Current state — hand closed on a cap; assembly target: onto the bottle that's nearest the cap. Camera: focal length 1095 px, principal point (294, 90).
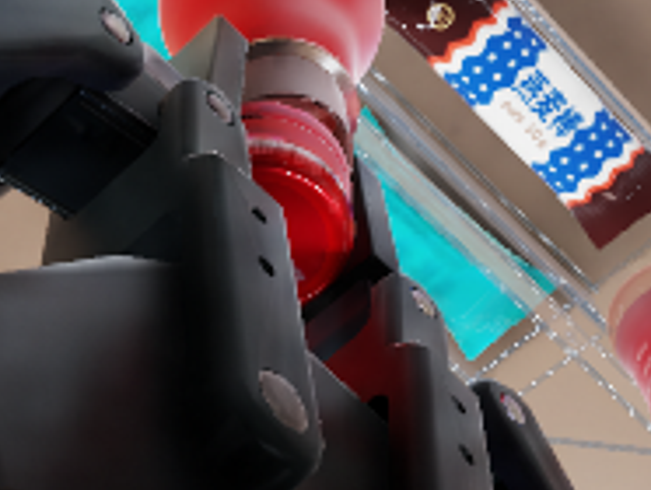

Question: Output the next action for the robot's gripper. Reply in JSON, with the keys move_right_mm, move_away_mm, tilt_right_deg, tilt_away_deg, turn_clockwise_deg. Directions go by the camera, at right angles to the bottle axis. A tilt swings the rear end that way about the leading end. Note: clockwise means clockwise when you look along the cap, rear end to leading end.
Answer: {"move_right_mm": 3.8, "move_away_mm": 0.1, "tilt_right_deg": 2, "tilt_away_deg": 1, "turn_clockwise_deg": 0}
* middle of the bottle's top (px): (282, 157)
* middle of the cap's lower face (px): (260, 179)
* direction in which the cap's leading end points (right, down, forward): [-0.01, -0.39, 0.92]
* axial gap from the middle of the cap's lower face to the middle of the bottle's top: 7.4 mm
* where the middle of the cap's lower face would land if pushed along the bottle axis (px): (259, 158)
